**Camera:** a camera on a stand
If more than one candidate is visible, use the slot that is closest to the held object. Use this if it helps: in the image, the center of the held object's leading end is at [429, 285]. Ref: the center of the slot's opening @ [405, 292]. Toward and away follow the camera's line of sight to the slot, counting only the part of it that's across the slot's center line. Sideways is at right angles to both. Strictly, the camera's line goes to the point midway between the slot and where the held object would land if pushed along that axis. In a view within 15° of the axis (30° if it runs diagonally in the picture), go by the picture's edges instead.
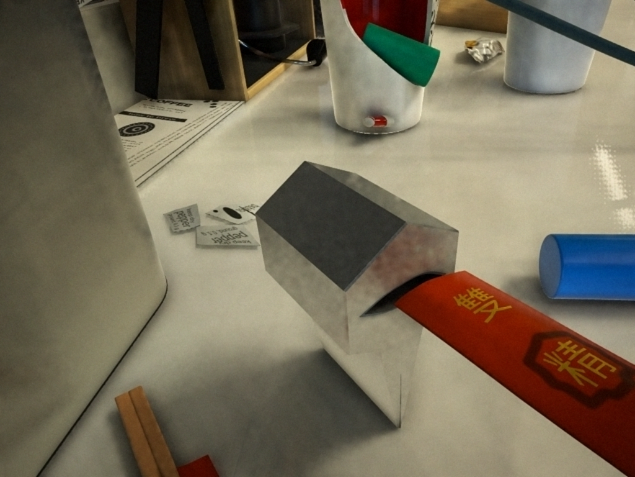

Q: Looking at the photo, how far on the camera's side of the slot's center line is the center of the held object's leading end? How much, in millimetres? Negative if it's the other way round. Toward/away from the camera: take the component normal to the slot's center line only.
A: -4.0
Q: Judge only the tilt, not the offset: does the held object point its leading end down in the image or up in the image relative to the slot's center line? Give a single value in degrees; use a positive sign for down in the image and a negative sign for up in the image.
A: 2
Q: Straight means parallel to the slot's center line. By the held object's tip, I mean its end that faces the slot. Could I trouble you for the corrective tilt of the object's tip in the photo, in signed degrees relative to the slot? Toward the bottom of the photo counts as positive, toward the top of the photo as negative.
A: -2°
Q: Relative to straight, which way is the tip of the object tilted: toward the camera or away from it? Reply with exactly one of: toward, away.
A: away
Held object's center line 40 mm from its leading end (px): [560, 369]
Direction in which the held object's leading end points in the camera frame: [-0.54, -0.38, 0.75]
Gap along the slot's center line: 2.3 mm
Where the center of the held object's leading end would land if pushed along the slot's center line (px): [423, 281]
